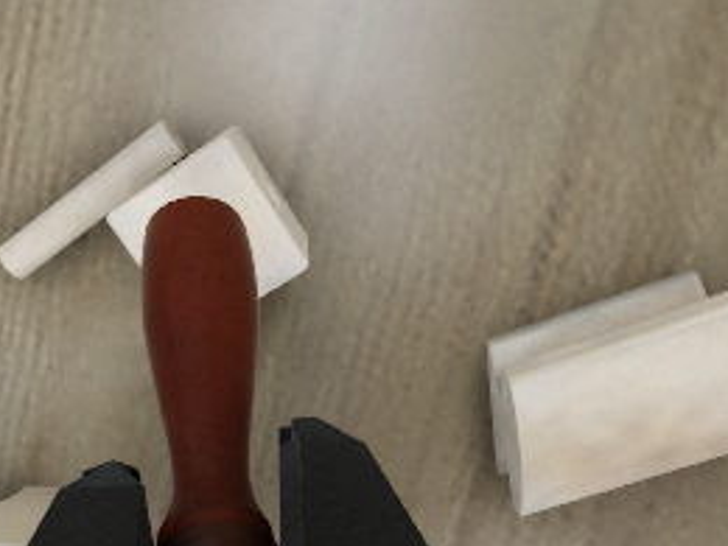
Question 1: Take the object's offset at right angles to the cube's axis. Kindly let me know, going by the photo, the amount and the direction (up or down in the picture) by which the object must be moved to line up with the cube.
Down, 6 mm
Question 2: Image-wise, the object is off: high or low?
High
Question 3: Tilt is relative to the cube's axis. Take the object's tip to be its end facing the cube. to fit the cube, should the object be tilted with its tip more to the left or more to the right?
right
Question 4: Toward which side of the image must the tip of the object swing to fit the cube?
Right
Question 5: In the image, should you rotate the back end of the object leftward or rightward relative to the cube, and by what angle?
Leftward, 8°
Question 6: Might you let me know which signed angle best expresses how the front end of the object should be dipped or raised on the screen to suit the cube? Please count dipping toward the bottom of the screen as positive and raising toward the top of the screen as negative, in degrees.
+34°
